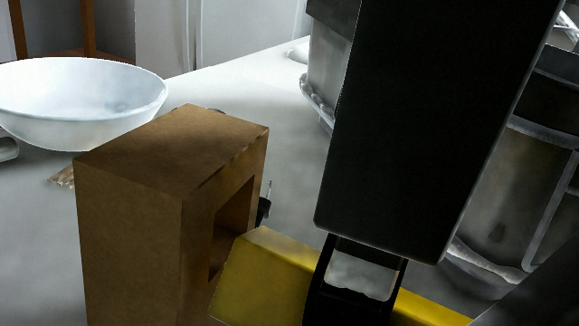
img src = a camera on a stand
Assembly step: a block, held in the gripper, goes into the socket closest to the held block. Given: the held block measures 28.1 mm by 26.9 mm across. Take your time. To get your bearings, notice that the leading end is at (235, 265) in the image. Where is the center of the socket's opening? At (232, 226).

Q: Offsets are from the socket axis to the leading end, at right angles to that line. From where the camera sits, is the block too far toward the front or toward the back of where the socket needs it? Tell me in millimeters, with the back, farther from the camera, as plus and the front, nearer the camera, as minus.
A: -4.1 mm
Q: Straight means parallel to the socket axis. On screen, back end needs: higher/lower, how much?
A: Higher, 3.9°
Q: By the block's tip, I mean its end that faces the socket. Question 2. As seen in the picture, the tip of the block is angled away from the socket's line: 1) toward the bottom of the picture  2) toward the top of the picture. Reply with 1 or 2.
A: 2
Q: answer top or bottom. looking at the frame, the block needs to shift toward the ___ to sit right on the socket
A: top
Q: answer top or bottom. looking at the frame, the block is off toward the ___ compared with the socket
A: bottom
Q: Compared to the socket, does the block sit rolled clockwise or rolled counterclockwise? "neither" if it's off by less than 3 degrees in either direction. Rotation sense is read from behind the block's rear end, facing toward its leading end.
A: Clockwise
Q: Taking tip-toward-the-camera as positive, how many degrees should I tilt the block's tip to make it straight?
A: -2.3 degrees
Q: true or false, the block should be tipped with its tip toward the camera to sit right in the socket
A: false
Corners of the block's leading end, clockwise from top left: (235, 235), (261, 224), (236, 289), (205, 314)
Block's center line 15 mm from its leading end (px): (275, 284)
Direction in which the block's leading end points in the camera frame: [-0.91, -0.37, 0.21]
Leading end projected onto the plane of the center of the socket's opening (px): (216, 257)
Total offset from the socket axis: 12.9 mm
